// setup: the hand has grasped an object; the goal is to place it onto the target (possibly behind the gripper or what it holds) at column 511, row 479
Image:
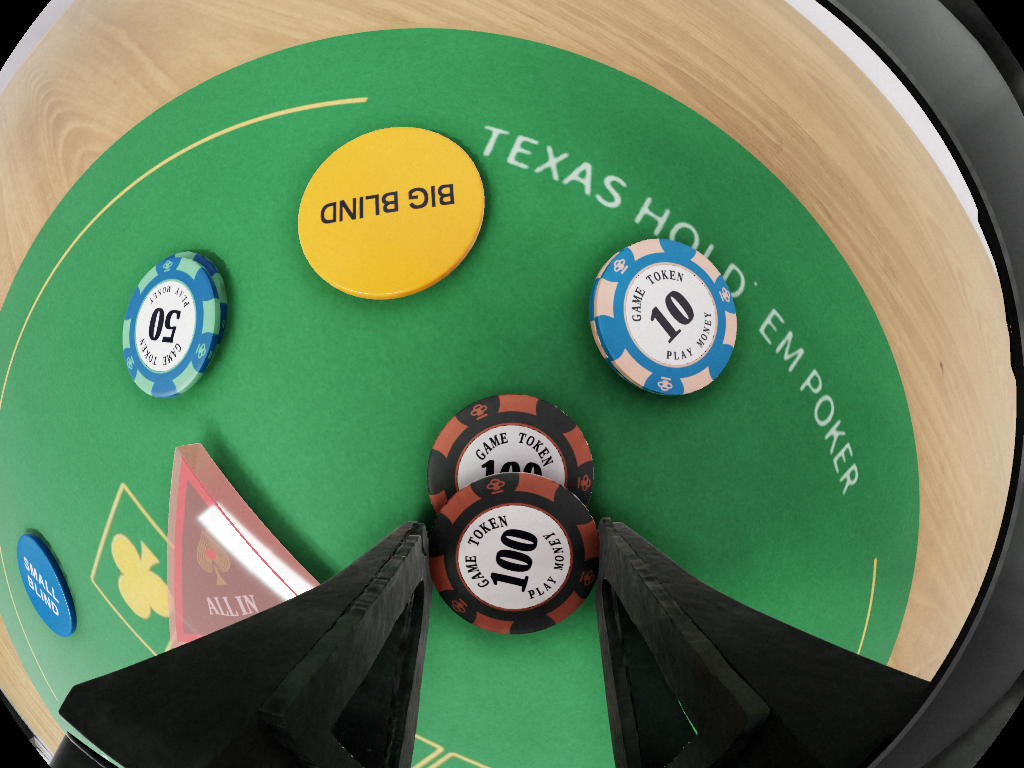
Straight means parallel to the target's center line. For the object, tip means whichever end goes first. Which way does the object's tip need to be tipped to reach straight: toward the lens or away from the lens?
Toward the lens, by 6°.
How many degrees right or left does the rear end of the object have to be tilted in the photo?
3° right.
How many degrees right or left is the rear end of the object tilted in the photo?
3° left.
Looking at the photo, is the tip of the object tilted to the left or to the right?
To the right.
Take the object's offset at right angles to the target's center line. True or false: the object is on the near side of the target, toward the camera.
False
